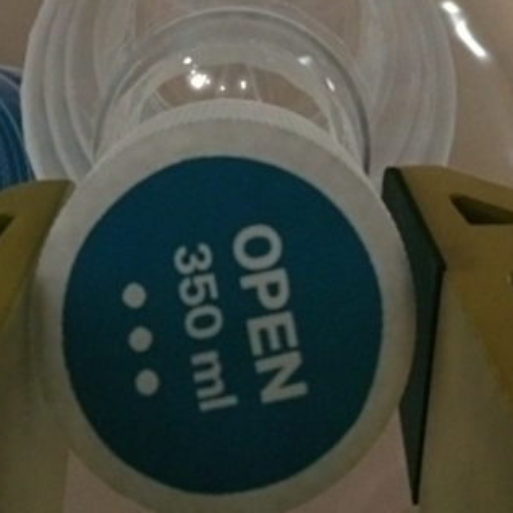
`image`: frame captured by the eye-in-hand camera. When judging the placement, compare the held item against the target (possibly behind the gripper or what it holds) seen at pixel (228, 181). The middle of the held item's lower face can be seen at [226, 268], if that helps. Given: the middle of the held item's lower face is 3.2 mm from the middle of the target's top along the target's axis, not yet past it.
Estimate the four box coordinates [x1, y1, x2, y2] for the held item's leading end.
[60, 99, 392, 446]

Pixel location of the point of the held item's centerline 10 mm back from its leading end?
[224, 302]

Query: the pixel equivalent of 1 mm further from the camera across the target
10.7

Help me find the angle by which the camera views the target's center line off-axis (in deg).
14.7°

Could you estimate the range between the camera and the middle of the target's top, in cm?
9.4 cm

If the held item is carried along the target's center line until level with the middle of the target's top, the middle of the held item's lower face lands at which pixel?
[227, 256]

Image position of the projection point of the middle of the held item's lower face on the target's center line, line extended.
[227, 190]

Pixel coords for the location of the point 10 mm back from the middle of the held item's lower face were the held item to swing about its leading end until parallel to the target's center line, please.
[222, 313]

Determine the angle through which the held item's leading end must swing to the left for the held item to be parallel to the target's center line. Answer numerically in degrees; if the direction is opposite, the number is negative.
-0.5

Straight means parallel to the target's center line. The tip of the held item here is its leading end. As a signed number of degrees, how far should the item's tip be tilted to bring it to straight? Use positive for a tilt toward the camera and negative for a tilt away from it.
+4.9°

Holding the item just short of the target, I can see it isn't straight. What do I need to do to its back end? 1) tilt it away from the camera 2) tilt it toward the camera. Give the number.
1

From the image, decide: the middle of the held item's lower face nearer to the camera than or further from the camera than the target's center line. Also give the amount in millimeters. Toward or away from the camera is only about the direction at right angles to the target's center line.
further, 7 mm

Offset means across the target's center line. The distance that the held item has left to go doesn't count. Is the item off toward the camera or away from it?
away
